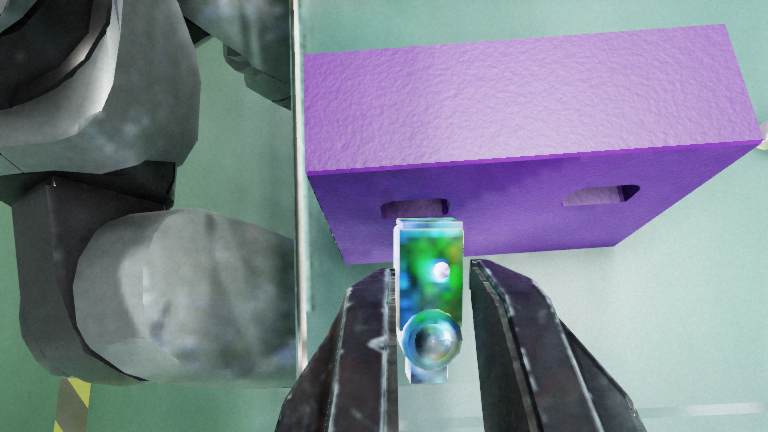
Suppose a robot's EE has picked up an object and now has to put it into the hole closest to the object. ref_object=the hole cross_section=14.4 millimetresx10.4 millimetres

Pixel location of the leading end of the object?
(428, 219)

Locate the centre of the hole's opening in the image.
(414, 208)

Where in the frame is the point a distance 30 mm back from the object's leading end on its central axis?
(427, 367)

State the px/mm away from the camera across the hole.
1.6

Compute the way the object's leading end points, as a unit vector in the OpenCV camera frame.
[0.00, -1.00, -0.10]

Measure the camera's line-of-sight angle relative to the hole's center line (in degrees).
70 deg

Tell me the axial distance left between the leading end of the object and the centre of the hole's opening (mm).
4 mm

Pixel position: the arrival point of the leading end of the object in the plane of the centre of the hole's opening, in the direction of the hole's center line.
(426, 200)

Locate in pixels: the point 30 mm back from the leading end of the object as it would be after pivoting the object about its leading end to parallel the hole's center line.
(444, 380)

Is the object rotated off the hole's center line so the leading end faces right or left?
Right

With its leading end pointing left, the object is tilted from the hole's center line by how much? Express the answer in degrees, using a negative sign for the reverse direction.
-5

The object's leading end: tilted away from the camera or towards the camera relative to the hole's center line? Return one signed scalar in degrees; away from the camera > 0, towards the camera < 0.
-24

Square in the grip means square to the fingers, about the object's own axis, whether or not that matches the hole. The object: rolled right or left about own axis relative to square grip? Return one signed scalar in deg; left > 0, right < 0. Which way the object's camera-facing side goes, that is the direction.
-8

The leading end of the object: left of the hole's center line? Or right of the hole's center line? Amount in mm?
Right, 3 mm

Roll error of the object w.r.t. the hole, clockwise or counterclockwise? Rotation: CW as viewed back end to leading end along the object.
Clockwise

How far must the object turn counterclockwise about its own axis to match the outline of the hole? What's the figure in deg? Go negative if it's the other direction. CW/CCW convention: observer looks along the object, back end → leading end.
8

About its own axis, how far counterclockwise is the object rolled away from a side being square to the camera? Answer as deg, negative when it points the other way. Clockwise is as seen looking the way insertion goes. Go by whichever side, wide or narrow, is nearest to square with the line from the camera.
-12

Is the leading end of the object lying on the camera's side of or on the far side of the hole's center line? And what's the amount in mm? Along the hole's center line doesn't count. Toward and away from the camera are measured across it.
Camera's side, 4 mm

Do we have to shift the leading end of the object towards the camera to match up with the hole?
No
